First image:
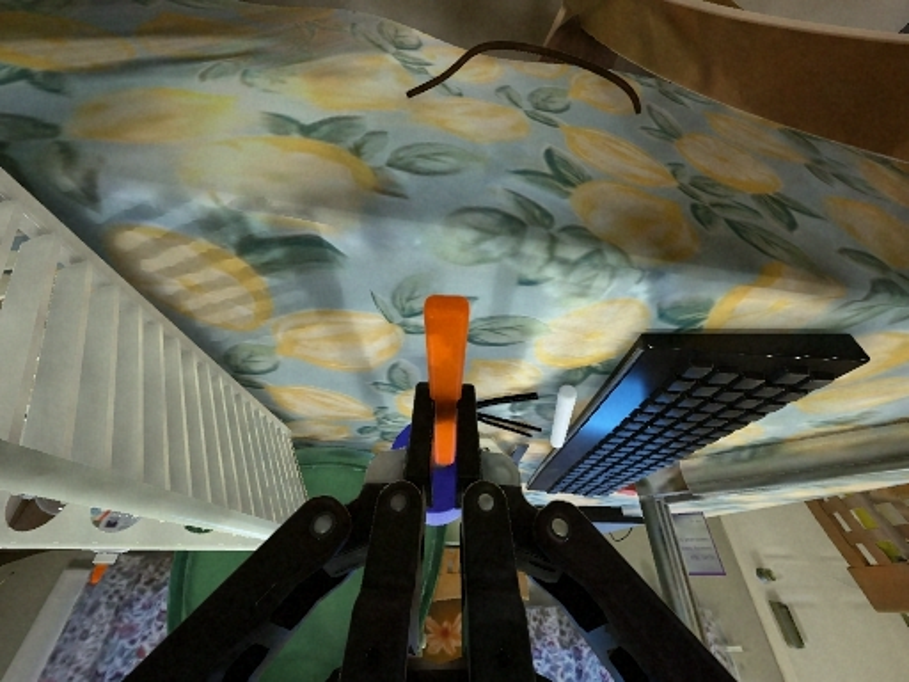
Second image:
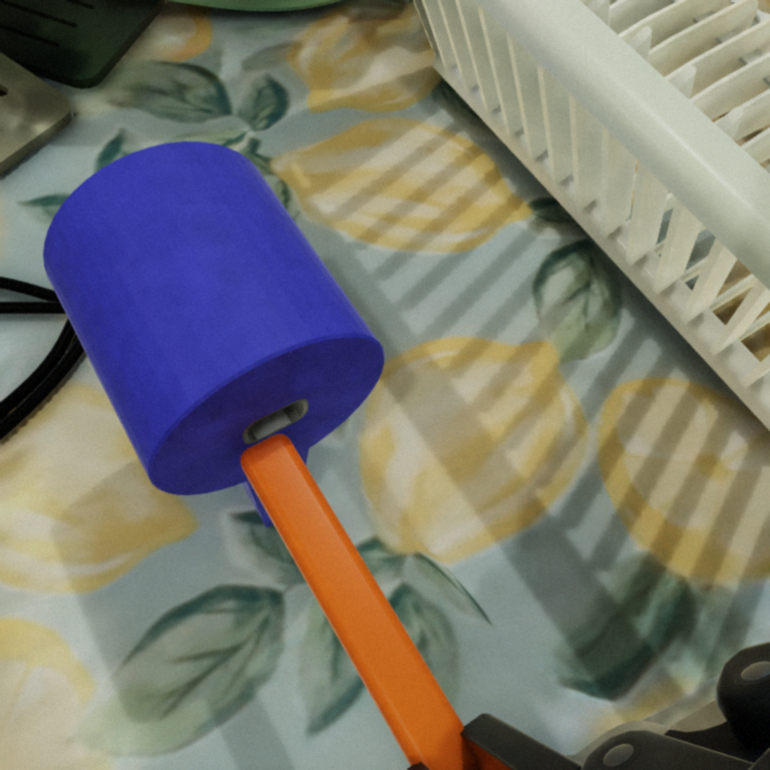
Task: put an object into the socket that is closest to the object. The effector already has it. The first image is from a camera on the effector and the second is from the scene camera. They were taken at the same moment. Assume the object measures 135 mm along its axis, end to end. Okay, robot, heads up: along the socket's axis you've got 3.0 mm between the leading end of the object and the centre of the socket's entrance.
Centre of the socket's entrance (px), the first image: [435, 460]
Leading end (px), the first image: [444, 458]
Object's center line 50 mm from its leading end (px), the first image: [445, 428]
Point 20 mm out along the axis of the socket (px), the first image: [434, 449]
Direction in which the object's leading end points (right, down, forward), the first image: [-0.03, 0.56, 0.83]
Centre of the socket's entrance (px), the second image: [276, 421]
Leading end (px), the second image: [260, 444]
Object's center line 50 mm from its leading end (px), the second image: [392, 668]
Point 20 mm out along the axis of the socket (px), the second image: [324, 501]
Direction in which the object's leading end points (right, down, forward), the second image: [-0.54, -0.77, 0.34]
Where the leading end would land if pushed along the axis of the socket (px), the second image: [253, 433]
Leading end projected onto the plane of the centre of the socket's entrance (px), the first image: [444, 460]
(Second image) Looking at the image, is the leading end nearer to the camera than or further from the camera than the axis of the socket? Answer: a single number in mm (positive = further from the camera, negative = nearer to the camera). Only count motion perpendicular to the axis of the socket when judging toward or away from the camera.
-1
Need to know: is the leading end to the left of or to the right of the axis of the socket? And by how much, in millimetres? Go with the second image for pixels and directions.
Left, 5 mm
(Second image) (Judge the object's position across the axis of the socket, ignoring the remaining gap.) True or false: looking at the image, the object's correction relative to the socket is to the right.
True
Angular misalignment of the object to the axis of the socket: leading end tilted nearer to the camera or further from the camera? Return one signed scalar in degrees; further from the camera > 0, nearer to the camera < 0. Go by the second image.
0.5
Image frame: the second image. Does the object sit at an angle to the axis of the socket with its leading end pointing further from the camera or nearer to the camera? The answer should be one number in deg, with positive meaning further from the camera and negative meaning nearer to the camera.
0.5
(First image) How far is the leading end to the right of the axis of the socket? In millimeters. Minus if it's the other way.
5
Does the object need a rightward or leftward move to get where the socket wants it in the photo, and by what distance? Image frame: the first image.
Leftward, 5 mm
